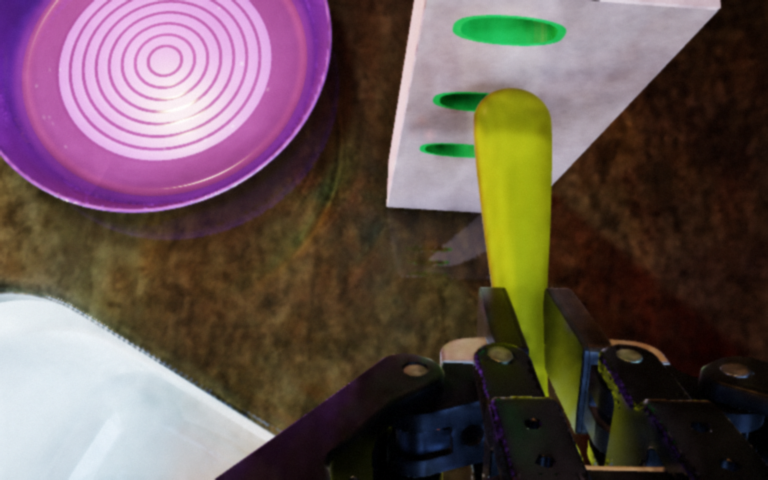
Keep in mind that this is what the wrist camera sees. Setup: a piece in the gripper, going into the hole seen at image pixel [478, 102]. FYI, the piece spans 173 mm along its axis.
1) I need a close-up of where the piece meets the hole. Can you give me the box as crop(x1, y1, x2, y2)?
crop(270, 0, 700, 430)
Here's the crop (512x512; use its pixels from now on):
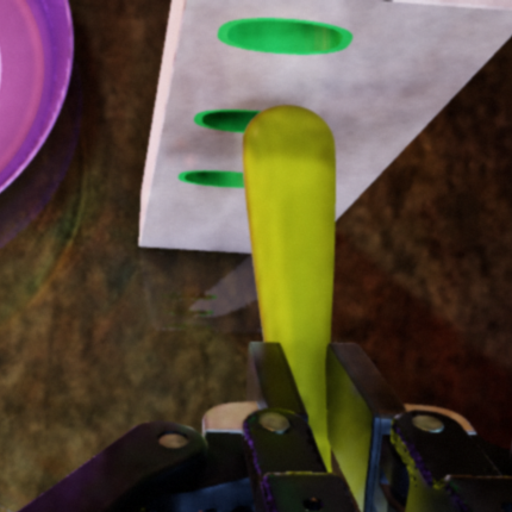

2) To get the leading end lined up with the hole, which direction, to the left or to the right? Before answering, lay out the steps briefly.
Leading end at [286, 105], hole at [248, 122]
Gap along the axis ≈ 4.0 mm
Pushed straight in, it lands at [286, 91]
Its miss has a component of 38.3 px to the right
Scale that way ≈ 3.88 px/mm
Offset = 38.3 / 3.88 = 9.9 mm
Final answer: Left

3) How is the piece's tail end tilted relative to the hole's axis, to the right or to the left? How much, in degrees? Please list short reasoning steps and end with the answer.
Leading end at [286, 105]
50 mm back along its center line: [293, 305]
If it were straight, that would be at [287, 300]
The difference has a component of 7.0 px to the right
At about 4.34 px/mm, that's 7.0 / 4.34 = 1.6 mm
Its tail end leans asin(1.6 / 50) = 2° that way, so its leading end points to the left
Final answer: Right, 2°

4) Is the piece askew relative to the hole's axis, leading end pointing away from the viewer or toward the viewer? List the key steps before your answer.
Leading end at [286, 105]
50 mm back along its center line: [293, 305]
If it were straight, that would be at [287, 300]
The difference has a component of 6.2 px away from the viewer
At about 1.0 px/mm, that's 6.2 / 1.0 = 6.2 mm
Its tail end leans asin(6.2 / 50) = 7° that way, so its leading end points toward the viewer
Final answer: Toward

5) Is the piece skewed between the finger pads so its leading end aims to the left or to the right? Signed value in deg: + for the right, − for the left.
-1

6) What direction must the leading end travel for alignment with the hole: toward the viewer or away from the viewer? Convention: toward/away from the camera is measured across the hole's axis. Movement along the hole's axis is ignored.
Away

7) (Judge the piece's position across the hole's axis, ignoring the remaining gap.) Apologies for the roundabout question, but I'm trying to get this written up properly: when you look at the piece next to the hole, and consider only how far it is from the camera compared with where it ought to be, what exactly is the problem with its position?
It's too close to the camera
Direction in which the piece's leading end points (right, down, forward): [-0.01, -0.99, 0.14]
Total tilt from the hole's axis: 7°
